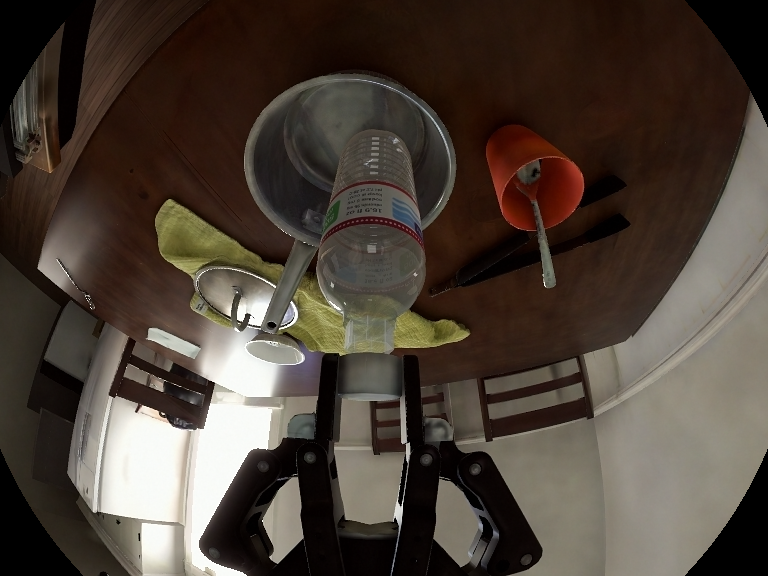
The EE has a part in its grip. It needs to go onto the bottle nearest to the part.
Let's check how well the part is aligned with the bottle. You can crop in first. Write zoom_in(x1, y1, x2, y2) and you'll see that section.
zoom_in(320, 290, 450, 420)
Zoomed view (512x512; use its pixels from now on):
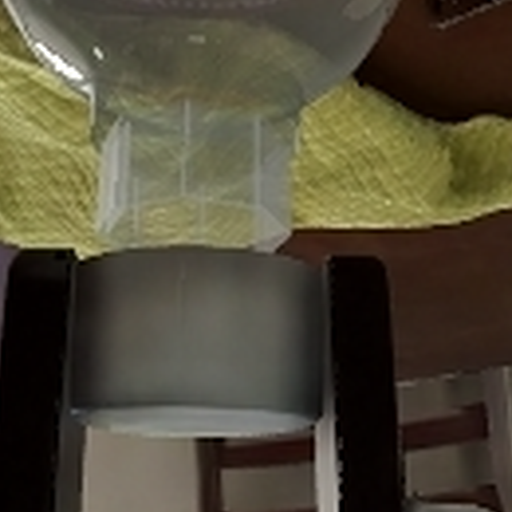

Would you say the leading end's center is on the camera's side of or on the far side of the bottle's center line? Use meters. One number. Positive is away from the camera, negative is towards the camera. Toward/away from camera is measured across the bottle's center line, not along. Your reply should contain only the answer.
-0.009

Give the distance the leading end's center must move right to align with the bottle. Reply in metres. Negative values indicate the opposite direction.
0.000

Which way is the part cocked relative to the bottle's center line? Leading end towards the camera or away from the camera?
Towards

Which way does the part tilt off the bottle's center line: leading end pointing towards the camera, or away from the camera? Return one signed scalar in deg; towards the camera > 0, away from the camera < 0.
6

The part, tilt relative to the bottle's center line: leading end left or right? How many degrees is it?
0 degrees

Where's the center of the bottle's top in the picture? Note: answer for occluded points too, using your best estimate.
[192, 235]

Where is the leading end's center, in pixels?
[194, 280]

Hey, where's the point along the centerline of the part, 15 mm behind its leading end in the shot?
[192, 408]

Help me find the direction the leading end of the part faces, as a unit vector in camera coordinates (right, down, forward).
[0.00, -0.87, 0.49]

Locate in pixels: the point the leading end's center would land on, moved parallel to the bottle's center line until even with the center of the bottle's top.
[195, 205]
